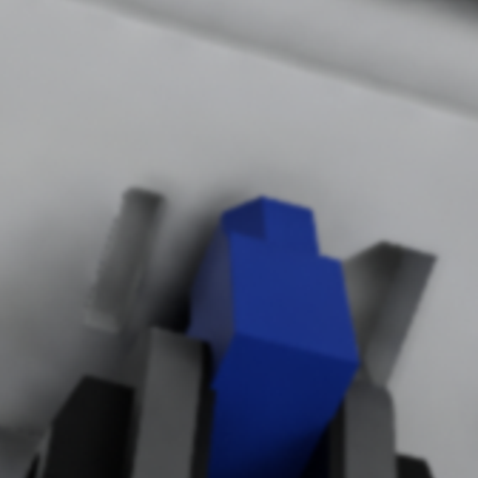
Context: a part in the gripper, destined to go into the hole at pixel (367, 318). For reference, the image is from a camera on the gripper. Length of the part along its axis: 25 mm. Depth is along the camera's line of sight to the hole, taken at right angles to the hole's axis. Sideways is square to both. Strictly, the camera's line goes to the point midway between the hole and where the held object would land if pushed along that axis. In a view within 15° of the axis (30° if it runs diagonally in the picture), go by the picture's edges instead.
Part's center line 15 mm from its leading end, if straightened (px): (263,325)
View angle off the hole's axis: 29 degrees
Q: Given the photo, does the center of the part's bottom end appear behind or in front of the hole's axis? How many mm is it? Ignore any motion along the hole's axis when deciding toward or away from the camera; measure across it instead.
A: 12.9 mm in front
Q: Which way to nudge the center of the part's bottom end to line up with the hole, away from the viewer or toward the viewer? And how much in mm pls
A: 12.9 mm away
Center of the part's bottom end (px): (245,262)
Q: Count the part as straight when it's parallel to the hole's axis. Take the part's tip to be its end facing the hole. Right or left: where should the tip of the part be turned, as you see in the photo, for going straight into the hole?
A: left
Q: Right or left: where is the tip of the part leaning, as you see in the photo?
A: right
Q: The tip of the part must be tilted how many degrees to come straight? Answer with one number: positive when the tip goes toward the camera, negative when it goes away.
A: -11°
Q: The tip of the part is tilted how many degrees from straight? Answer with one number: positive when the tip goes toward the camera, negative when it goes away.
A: +11°
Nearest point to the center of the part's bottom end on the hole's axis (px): (372,328)
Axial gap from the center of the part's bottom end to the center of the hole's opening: 2.6 mm
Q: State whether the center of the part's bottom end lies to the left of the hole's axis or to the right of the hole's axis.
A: Left
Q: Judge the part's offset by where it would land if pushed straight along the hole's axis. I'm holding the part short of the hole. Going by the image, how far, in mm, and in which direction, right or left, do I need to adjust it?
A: 10.6 mm, right
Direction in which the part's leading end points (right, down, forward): [-0.01, -0.45, 0.89]
